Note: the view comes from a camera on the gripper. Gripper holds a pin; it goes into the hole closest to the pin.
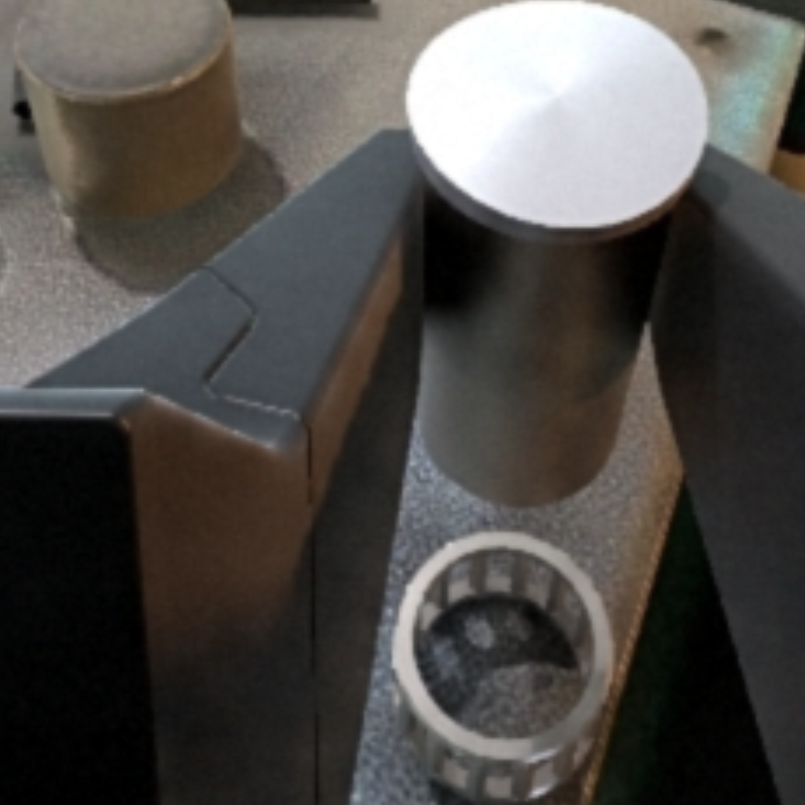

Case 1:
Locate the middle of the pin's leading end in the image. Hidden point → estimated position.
(517, 409)
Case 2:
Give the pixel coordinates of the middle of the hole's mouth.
(503, 637)
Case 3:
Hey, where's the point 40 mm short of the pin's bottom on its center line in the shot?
(550, 149)
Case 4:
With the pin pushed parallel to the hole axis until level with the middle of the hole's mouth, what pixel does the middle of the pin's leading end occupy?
(495, 572)
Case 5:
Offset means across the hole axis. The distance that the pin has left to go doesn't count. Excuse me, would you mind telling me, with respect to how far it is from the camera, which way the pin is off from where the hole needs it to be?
Too far from the camera
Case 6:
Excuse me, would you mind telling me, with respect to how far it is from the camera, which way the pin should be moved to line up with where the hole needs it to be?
Nearer the camera
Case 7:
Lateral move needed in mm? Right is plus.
1.9 mm
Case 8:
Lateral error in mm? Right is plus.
-1.9 mm
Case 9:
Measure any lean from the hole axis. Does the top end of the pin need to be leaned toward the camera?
No
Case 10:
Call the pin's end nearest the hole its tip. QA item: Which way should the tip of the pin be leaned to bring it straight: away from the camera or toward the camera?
The tip should be leaned 3° toward the camera.
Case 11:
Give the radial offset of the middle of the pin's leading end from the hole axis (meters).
0.0071 m
